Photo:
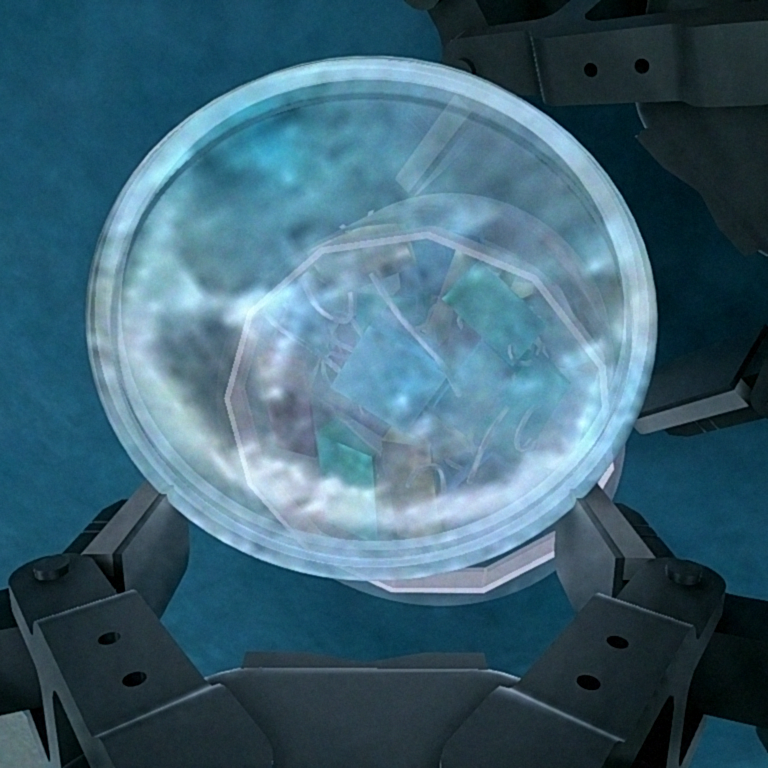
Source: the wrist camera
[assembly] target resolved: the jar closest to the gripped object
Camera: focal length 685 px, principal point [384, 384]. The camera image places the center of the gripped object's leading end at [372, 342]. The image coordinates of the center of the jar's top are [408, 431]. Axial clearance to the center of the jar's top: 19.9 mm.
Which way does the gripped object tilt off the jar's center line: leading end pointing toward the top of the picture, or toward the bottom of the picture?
Up
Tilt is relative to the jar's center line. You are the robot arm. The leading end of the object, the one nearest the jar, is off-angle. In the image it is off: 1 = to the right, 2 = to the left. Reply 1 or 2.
2
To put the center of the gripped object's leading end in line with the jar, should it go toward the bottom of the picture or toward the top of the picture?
Down
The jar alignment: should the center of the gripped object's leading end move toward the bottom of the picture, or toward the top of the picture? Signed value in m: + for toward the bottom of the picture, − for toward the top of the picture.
+0.028
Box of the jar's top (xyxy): [227, 232, 614, 593]
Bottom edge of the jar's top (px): [405, 593]
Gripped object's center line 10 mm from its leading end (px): [371, 365]
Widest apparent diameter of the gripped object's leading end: 527 px
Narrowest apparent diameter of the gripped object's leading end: 485 px
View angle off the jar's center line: 28°
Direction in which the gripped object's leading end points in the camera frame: [0.01, -0.47, 0.88]
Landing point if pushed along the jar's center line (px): [395, 315]
